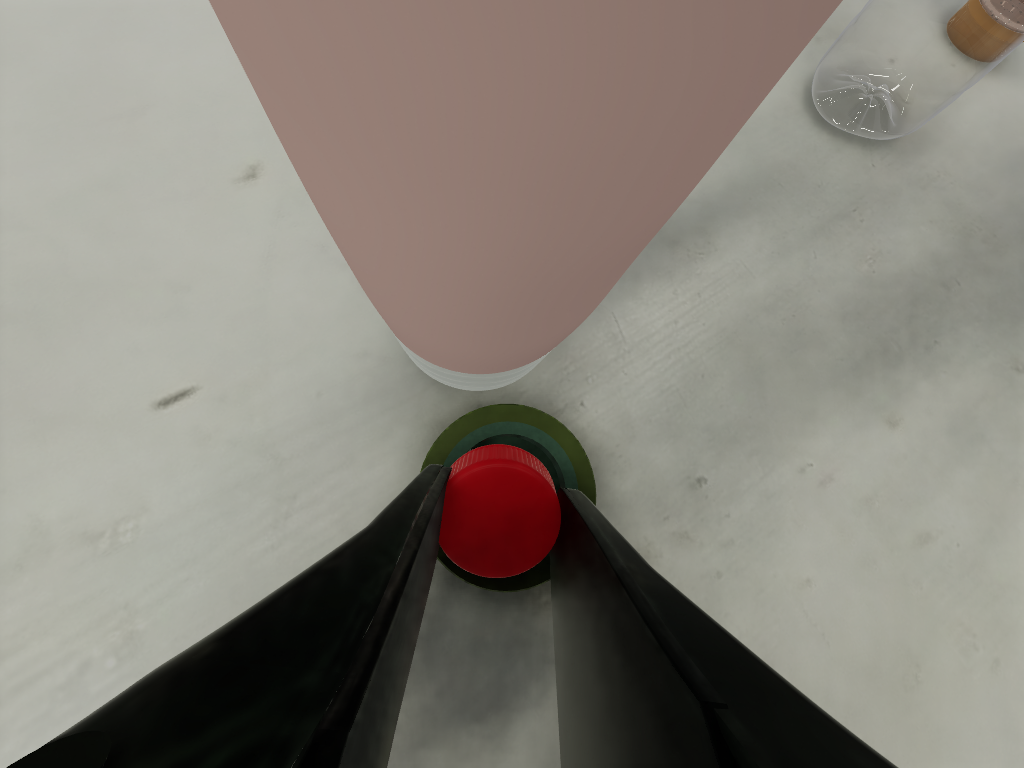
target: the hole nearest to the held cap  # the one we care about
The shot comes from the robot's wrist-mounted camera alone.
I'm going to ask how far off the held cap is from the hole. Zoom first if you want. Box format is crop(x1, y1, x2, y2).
crop(330, 340, 600, 610)
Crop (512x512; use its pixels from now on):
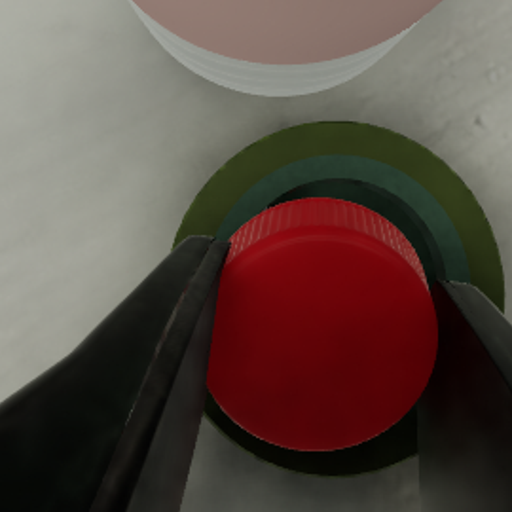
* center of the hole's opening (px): [339, 288]
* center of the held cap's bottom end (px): [317, 303]
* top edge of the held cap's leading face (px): [319, 197]
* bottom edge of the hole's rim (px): [339, 408]
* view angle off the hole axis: 6°
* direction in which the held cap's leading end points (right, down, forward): [-0.04, -0.15, 0.99]
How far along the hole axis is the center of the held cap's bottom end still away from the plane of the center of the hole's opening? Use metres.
Unclear when looking along the axis: roughly 0.0000 to 0.0110 m. A look from the side would help.
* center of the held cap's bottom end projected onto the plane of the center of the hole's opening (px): [313, 299]
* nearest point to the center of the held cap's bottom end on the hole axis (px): [346, 291]
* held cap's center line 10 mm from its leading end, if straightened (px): [323, 307]
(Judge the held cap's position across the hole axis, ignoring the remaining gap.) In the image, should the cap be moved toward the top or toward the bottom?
Top
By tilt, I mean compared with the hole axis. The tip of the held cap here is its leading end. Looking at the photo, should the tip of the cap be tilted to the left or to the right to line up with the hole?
To the left.
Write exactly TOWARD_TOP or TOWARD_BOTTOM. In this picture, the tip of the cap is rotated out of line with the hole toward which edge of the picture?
TOWARD_TOP
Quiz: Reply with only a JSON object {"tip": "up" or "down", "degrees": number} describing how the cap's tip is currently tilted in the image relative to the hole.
{"tip": "up", "degrees": 23}
